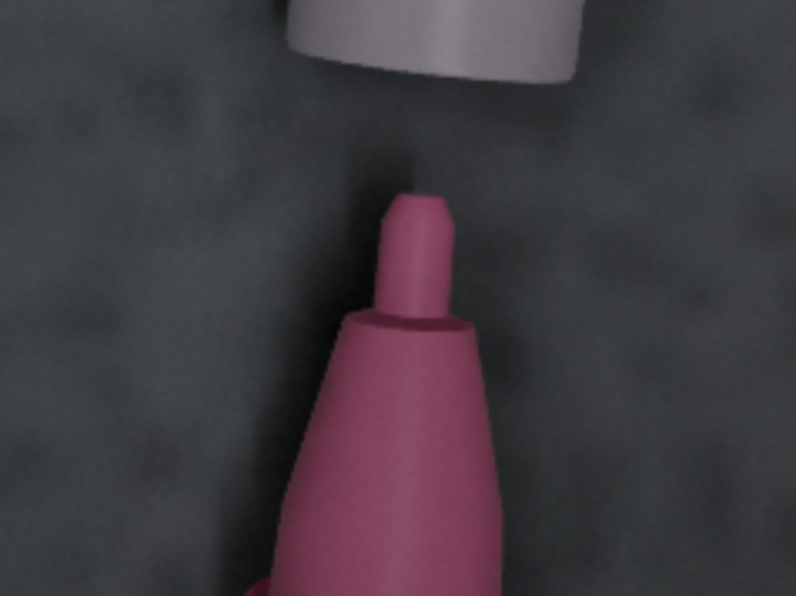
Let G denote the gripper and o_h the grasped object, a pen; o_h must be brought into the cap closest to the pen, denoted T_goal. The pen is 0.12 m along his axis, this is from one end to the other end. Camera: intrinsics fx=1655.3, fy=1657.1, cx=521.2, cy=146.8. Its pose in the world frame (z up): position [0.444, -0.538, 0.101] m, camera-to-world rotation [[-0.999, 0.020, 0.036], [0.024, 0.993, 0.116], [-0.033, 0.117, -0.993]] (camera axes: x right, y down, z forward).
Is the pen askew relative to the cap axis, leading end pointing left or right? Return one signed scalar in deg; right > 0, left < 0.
-1

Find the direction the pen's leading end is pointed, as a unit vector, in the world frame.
[-0.11, -0.99, -0.09]

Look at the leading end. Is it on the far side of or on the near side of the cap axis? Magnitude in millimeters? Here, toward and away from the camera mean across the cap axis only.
Hard to tell from this view: somewhere between 9 mm to the near side and 1 mm to the far side. A closer look or another angle would help.

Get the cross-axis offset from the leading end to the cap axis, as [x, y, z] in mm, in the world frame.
[0.4, -0.1, -2.1]

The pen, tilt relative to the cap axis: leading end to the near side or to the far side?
Far side

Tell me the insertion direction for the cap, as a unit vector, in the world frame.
[-0.14, -0.99, 0.00]

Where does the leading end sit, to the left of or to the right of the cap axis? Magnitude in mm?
0 mm

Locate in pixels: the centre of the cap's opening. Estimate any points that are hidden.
(430,62)

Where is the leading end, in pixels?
(420,195)

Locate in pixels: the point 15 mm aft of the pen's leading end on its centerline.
(397,464)

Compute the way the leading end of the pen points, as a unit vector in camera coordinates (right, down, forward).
[0.09, -1.00, -0.03]

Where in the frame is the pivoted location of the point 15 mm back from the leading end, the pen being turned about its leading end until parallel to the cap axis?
(391,457)

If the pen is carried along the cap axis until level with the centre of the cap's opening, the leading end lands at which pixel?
(435,65)
